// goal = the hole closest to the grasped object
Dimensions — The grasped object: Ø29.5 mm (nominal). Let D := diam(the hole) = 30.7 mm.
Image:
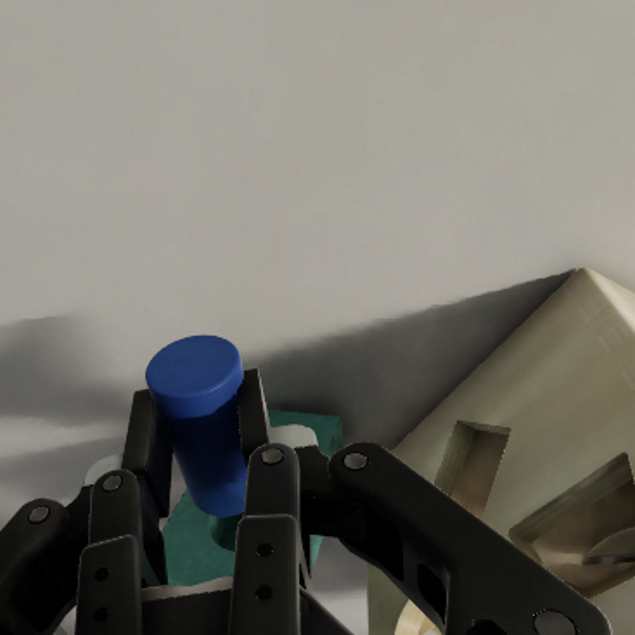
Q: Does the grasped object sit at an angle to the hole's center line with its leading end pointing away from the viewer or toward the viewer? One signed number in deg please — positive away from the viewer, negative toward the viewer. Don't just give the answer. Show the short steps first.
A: If it were straight, the grasped object would be seen about 44° from end-on
It's seen about 39° from end-on
Its tail end leans 44 - 39 = 5° toward the viewer, so its leading end points away from the viewer
Answer: 5
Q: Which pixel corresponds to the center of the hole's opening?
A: (245, 519)
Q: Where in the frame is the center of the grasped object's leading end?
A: (227, 485)
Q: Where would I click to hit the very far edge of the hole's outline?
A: (237, 493)
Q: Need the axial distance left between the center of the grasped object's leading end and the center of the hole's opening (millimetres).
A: 21.8
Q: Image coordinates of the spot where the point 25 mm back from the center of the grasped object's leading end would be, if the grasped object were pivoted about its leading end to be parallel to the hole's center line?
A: (213, 436)
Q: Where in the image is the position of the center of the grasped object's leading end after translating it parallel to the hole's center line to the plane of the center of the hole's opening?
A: (238, 521)
